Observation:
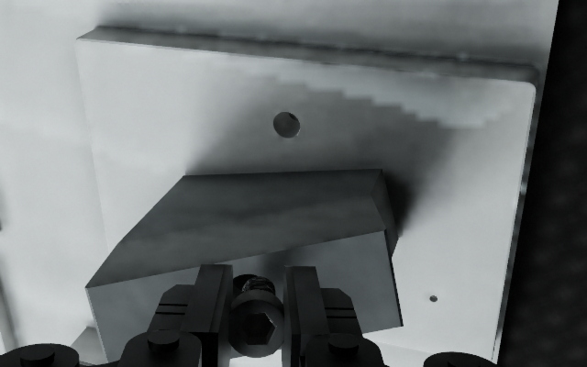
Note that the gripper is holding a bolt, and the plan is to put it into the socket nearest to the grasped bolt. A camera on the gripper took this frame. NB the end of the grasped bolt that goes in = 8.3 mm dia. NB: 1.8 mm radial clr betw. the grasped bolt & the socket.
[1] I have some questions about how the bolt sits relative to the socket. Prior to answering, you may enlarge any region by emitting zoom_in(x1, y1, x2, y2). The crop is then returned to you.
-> zoom_in(170, 227, 310, 367)
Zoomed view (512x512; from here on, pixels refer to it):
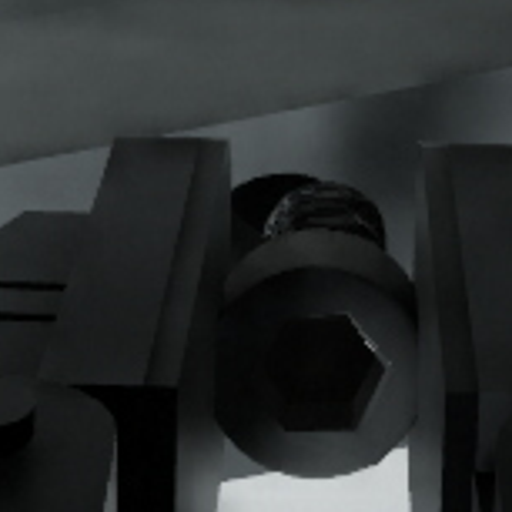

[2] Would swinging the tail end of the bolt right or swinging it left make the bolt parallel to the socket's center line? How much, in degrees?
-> 0°

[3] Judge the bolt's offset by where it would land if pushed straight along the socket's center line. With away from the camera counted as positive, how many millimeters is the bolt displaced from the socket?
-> -3 mm

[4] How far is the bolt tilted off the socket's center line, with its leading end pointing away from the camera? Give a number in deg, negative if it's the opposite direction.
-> 6

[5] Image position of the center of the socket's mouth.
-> (286, 253)

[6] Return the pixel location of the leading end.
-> (325, 239)

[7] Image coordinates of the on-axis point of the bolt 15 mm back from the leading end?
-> (320, 305)

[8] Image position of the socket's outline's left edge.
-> (200, 243)

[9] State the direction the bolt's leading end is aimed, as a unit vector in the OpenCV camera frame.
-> [-0.03, -0.12, 0.99]

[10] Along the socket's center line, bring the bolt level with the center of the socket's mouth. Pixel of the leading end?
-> (327, 221)

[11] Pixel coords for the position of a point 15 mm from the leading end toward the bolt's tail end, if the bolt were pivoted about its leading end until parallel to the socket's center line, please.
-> (315, 329)
